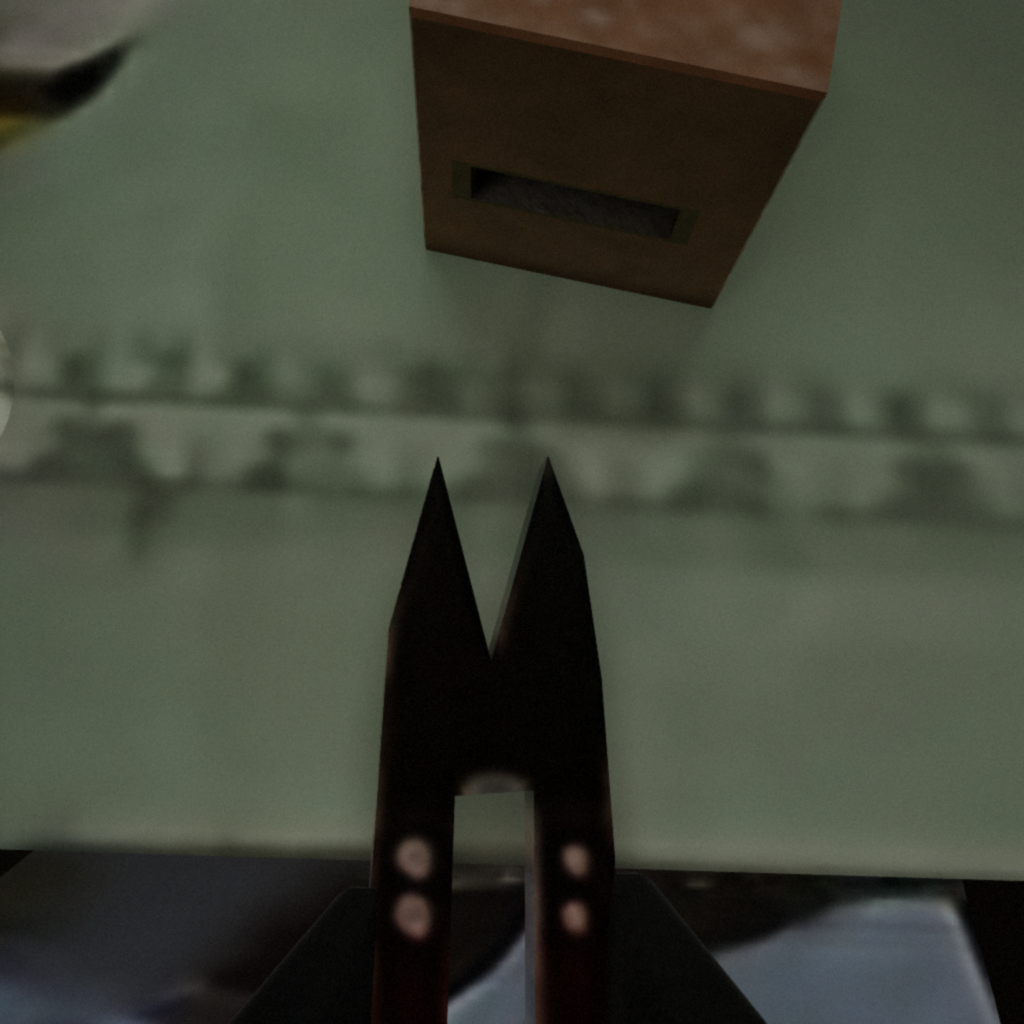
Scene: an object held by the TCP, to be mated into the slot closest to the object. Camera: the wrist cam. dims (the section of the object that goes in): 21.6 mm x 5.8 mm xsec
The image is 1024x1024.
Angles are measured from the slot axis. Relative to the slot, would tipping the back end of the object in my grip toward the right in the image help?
No
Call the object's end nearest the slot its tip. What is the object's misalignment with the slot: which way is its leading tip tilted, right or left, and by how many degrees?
Left, 11 degrees
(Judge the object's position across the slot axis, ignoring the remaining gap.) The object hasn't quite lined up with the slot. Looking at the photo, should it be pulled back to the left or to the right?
It should be pulled back to the right.
